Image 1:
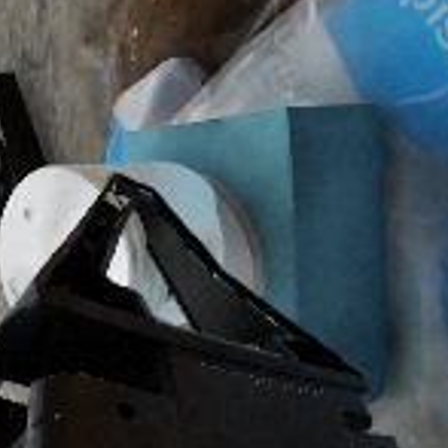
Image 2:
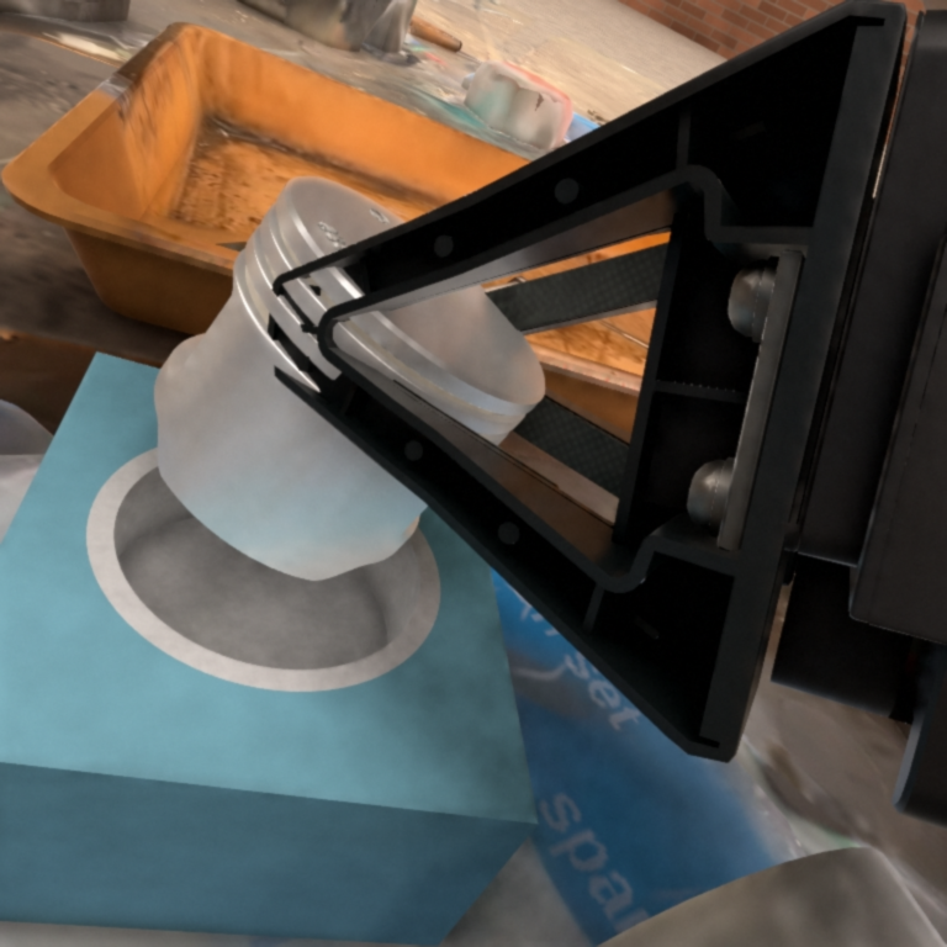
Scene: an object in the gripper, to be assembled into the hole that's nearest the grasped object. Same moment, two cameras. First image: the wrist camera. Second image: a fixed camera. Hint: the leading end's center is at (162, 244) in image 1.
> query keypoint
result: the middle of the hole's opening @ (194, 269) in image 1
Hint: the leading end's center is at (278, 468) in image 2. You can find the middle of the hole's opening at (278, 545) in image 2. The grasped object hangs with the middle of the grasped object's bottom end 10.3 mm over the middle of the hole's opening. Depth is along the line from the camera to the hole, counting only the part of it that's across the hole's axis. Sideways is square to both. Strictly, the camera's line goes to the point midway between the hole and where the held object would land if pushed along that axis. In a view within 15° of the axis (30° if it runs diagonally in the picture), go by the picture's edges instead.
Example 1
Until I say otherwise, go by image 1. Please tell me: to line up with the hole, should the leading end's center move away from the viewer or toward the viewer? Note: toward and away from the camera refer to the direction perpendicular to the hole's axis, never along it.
toward
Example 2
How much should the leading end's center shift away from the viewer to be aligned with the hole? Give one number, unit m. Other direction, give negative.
-0.0013
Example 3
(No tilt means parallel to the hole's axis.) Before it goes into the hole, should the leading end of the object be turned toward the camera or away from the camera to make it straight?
toward
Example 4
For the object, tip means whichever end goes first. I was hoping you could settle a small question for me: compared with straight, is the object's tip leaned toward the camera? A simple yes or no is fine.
No
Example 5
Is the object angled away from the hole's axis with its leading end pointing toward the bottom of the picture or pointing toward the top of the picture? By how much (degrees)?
up, 2°
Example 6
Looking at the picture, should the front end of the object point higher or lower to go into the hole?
lower
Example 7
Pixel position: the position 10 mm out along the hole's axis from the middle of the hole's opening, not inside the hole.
(170, 274)
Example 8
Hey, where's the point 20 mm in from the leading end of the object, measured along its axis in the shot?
(120, 252)
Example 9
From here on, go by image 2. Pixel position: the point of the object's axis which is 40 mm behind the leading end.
(405, 311)
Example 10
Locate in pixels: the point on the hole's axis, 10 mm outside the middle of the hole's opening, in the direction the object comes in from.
(292, 506)
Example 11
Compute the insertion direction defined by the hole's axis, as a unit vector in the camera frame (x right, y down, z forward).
[-0.39, 0.75, 0.53]
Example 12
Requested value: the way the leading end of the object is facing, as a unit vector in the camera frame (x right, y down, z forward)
[-0.64, 0.66, 0.39]
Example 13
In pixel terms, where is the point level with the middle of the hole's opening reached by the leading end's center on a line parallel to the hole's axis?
(264, 508)
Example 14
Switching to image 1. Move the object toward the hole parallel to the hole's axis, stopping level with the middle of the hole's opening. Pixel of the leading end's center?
(187, 240)
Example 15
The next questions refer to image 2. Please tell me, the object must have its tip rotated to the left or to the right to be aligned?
To the right.
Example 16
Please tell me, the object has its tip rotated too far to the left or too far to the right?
Too far to the left.
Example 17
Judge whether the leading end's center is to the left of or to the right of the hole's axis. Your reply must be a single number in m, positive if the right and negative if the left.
-0.0048
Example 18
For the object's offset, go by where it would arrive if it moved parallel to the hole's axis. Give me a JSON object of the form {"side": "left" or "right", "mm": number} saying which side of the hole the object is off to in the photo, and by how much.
{"side": "left", "mm": 4.8}
